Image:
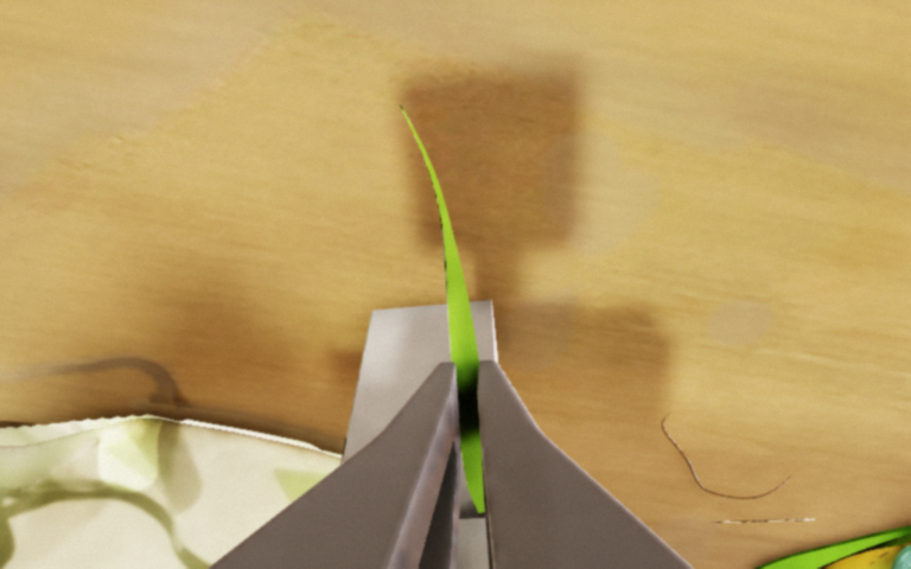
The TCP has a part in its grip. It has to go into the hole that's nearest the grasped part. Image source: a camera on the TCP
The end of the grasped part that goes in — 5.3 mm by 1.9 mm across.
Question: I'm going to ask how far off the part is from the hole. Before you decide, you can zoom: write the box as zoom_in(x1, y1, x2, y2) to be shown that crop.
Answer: zoom_in(410, 379, 600, 569)
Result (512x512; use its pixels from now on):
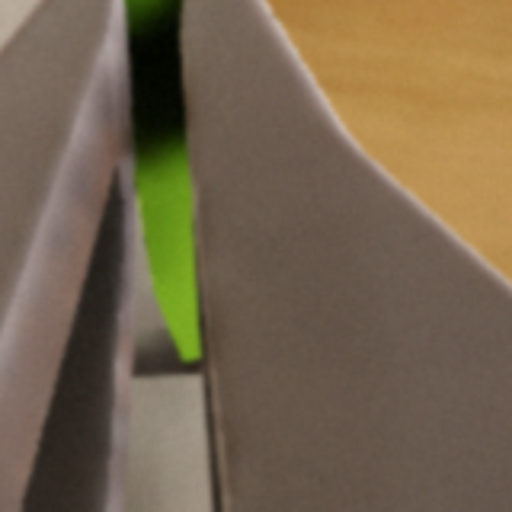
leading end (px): (194, 349)
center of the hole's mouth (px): (160, 351)
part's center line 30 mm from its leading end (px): (149, 25)
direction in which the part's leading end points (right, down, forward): [0.12, 0.90, 0.42]
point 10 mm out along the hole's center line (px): (146, 272)
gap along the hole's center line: 3 mm
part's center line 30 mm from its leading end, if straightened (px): (152, 79)
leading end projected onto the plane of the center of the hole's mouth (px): (197, 369)
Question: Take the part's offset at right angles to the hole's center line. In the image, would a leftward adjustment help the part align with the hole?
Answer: Yes
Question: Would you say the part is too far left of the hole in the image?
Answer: No
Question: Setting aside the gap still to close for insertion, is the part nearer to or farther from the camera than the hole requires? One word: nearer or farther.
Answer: nearer
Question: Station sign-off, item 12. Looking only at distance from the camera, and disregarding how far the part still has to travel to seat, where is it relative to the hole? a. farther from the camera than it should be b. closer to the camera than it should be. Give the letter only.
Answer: b
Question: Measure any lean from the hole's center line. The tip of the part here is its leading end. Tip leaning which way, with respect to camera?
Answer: Toward the camera.
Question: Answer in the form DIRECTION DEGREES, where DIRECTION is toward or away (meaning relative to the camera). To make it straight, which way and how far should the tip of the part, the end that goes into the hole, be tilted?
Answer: away 11
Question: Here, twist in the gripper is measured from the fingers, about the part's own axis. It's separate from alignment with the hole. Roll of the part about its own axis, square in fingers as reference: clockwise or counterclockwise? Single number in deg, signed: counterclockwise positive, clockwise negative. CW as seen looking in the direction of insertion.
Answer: 11
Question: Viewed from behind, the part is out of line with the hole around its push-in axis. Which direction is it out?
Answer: Counterclockwise
